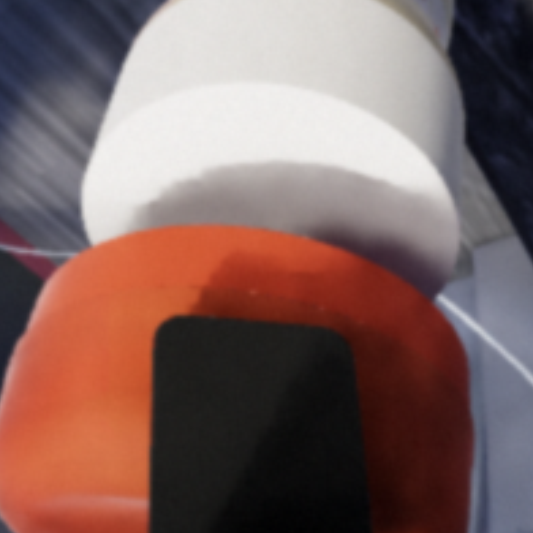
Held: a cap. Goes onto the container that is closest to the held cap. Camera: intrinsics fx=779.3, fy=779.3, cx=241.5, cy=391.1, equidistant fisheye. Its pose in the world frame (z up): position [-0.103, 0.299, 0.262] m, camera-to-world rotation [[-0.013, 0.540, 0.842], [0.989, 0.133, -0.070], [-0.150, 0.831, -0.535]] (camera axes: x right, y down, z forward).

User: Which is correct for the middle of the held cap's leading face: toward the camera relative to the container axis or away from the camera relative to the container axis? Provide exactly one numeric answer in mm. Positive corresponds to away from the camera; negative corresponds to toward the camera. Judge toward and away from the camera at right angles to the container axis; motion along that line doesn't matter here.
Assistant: 9.3
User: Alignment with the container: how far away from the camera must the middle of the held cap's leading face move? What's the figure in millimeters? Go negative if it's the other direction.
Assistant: -9.3
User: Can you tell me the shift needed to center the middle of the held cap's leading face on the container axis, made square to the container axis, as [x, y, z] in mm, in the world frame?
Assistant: [-9.3, 0.0, 0.0]
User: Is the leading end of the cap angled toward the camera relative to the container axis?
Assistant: Yes
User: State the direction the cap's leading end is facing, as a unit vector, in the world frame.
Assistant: [-0.06, 0.00, -1.00]
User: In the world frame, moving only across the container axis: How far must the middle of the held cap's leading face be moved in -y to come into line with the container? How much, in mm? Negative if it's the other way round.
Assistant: 0.0
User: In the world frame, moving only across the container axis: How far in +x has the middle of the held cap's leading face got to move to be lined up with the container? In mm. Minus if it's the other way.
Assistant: -9.3
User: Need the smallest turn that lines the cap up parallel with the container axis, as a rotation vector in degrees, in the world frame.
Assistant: [0, -4, 0]
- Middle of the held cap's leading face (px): [248, 369]
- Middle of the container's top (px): [266, 241]
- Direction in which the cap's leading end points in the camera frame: [0.15, -0.86, 0.48]
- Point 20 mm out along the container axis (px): [249, 333]
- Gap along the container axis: 20.5 mm
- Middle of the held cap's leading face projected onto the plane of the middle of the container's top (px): [264, 277]
